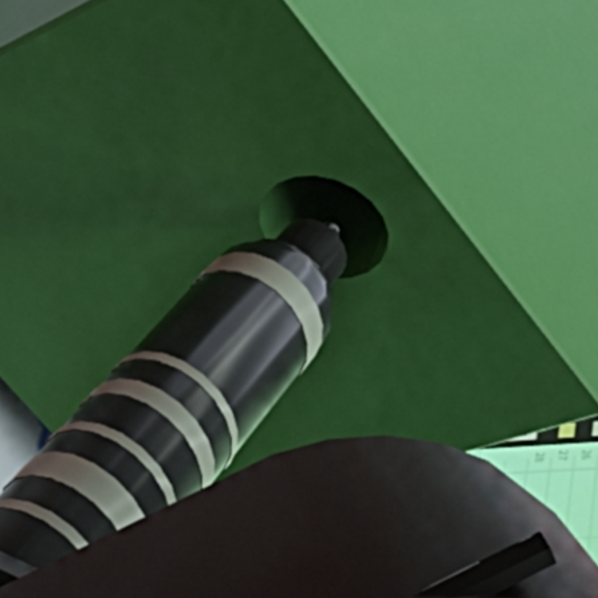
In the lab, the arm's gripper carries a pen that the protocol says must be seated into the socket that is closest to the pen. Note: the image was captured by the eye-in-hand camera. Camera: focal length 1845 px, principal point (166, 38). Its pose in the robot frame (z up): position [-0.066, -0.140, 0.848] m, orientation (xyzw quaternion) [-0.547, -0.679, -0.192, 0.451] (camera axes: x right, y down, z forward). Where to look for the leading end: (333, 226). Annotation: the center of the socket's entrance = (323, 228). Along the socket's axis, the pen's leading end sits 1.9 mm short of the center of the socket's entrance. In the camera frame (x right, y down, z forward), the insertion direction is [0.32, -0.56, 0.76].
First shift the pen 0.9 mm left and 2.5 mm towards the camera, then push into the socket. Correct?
No. That move goes the wrong way. Tilt the pen's tail end 13° right and 2° away from the camera, pivoting on its leading end. Shift the pen 0.9 mm left and 2.5 mm away from the camera. Then push it straight in.
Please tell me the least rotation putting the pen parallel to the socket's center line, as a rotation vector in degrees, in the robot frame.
[-4, -6, 10]
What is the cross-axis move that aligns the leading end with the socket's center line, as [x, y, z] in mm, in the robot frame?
[0.7, 1.0, -2.4]
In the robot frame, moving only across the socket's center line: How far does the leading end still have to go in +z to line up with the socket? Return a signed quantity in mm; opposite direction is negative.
-2.4
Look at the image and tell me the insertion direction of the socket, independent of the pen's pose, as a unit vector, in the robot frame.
[-0.82, 0.57, 0.00]
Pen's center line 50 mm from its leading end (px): (50, 557)
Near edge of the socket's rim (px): (341, 181)
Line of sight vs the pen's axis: 43°
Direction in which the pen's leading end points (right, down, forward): [0.51, -0.44, 0.74]
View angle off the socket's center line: 44°
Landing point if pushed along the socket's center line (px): (338, 214)
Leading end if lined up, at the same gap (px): (318, 240)
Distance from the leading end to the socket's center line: 2.7 mm
